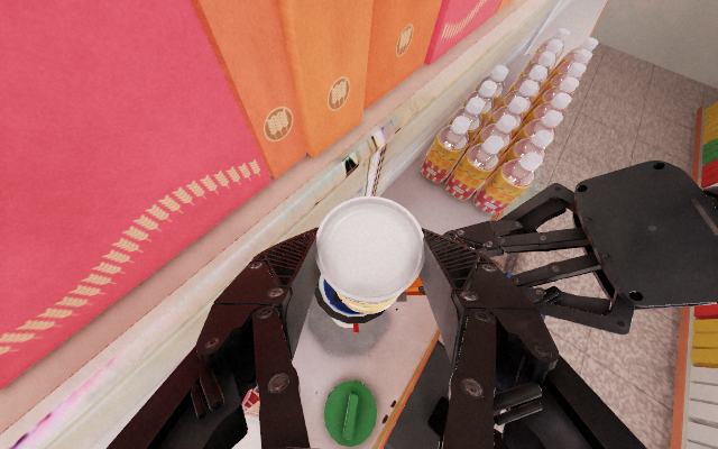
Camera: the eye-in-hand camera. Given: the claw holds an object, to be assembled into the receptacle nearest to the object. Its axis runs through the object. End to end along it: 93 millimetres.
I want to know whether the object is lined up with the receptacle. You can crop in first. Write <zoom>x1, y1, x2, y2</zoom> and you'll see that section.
<zoom>300, 210, 450, 360</zoom>
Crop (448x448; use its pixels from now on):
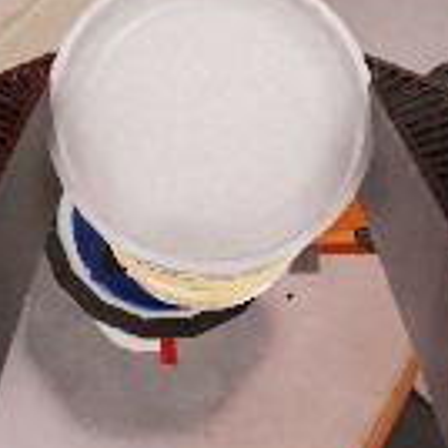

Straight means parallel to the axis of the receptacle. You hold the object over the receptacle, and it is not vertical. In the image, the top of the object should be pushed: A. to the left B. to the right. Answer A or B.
B

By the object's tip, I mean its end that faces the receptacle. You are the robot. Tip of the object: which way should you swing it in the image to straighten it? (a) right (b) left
b

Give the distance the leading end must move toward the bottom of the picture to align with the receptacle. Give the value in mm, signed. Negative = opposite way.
-0.9

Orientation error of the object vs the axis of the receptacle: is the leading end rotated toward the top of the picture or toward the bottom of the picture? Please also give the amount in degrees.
Up, 1 degree

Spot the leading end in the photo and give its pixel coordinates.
(203, 203)

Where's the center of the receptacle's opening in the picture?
(165, 203)

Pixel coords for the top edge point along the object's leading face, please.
(202, 109)

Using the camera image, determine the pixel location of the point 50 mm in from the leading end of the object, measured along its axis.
(205, 161)

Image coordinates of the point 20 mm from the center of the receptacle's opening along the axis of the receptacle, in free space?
(168, 187)

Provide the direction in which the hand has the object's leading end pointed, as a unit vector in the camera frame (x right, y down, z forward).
[0.02, 0.41, 0.91]

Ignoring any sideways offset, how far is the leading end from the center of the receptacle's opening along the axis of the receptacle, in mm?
Hard to tell when looking along the axis: roughly 0 to 19 mm. A look from the side would help.

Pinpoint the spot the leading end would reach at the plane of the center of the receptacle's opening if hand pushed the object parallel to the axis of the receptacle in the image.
(202, 206)
